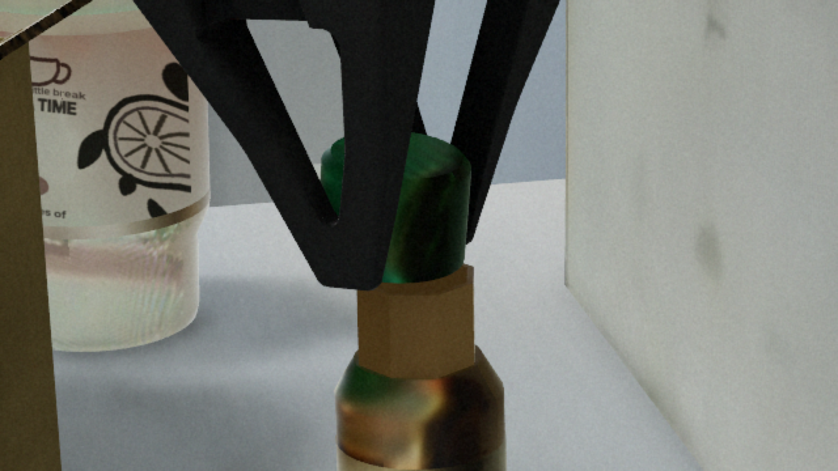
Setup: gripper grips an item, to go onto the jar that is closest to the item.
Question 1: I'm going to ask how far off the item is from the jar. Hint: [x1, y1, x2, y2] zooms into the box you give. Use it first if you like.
[220, 130, 520, 430]
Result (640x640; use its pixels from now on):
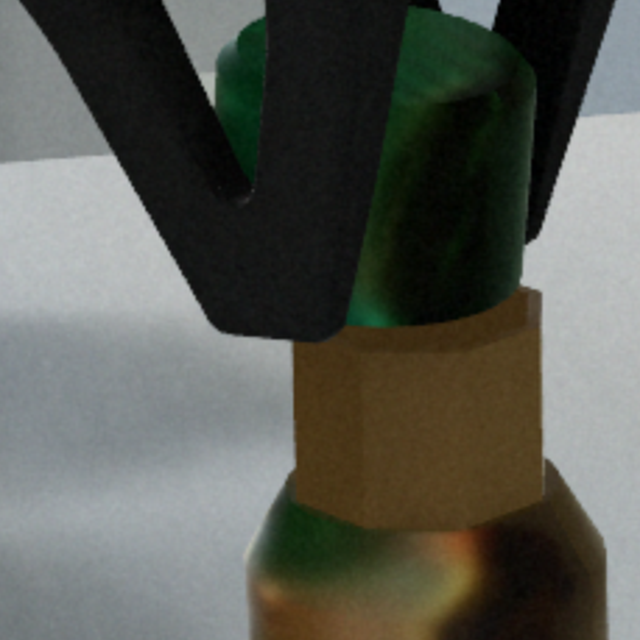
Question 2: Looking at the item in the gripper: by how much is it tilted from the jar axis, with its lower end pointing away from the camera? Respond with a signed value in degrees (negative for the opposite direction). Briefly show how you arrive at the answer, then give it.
Lower end at (364,263)
10 mm back along its center line: (371,171)
If it were straight, that would be at (361,168)
The difference has a component of 2.3 px towards the camera
At about 3.12 px/mm, that's 2.3 / 3.12 = 0.7 mm
Its upper end leans asin(0.7 / 10) = 4° that way, so its lower end points away from the camera
So: 4
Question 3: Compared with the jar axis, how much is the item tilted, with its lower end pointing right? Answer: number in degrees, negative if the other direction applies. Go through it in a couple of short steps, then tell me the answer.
Lower end at (364,263)
10 mm back along its center line: (371,171)
If it were straight, that would be at (361,168)
The difference has a component of 10.3 px right
At about 10.06 px/mm, that's 10.3 / 10.06 = 1.0 mm
Its upper end leans asin(1.0 / 10) = 6° that way, so its lower end points left
So: -6
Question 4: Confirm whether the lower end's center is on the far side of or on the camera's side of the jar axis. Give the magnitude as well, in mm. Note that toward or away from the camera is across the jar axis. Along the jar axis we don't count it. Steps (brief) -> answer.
Lower end at (364,263), jar at (416,308)
Gap along the axis ≈ 6.1 mm
Pushed straight on, it lands at (366,320)
Its miss has a component of 10.5 px towards the camera
Scale that way ≈ 3.32 px/mm
Offset = 10.5 / 3.32 = 3.2 mm
So: camera's side, 3.2 mm
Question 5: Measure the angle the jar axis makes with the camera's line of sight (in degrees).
70°
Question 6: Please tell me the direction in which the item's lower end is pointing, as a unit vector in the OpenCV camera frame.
[-0.08, 0.92, 0.39]
